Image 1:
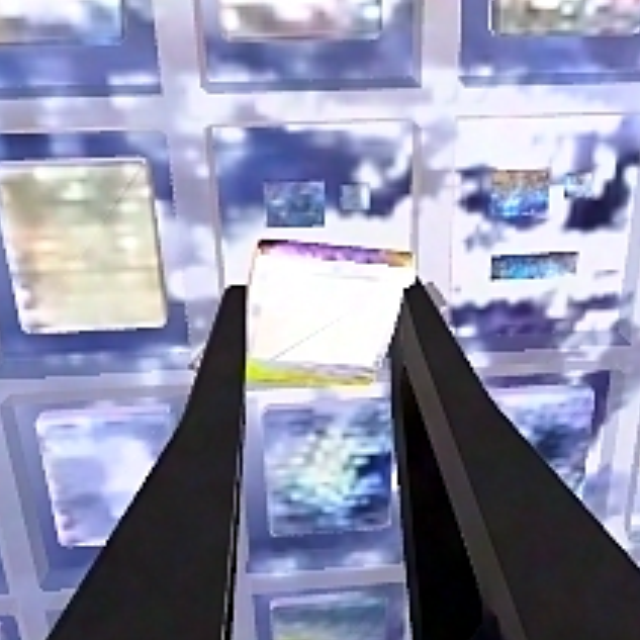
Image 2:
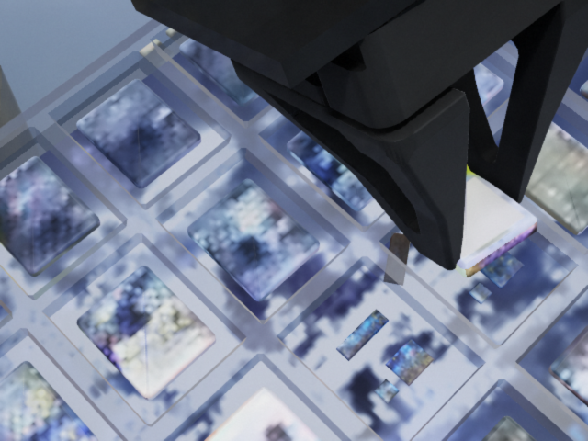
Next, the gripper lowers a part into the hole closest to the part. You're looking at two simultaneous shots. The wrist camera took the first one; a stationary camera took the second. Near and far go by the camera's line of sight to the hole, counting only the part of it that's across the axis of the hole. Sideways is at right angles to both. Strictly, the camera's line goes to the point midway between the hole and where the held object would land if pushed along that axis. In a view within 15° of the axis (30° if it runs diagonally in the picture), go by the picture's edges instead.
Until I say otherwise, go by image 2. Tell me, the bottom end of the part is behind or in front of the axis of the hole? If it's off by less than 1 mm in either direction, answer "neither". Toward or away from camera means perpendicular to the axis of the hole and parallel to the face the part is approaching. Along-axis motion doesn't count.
Behind

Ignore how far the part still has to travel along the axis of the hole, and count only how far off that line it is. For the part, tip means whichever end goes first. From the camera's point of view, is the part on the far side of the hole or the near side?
The far side

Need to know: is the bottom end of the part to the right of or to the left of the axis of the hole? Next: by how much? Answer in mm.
Left, 6.3 mm

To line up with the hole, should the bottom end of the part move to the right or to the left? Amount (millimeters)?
Right, 6.3 mm

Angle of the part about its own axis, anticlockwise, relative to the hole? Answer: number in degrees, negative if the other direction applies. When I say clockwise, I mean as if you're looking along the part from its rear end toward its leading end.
-11.4

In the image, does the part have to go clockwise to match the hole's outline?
No.

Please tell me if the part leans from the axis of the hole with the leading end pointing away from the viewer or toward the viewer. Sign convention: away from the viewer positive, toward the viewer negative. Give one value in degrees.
-7.1

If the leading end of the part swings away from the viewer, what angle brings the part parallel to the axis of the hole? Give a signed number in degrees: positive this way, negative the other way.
+7.1

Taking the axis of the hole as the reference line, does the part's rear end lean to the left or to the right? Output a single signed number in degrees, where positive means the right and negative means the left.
-20.8

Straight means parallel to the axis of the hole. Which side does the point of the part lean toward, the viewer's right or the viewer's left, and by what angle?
The viewer's right, 20.8°

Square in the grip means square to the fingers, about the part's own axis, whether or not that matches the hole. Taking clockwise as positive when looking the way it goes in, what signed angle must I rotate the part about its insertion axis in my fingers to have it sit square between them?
-6.6°

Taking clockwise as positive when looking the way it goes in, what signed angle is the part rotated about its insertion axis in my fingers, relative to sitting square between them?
6.6°
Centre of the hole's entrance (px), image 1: [318, 250]
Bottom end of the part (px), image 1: [318, 306]
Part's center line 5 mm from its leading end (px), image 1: [320, 328]
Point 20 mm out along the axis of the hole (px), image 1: [324, 301]
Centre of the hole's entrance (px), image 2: [478, 252]
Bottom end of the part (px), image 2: [467, 224]
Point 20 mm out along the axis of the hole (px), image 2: [492, 222]
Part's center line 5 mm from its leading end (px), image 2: [465, 212]
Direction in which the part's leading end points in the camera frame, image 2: [0.25, 0.65, 0.71]
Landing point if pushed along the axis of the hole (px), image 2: [461, 237]
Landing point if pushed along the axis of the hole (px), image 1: [316, 284]
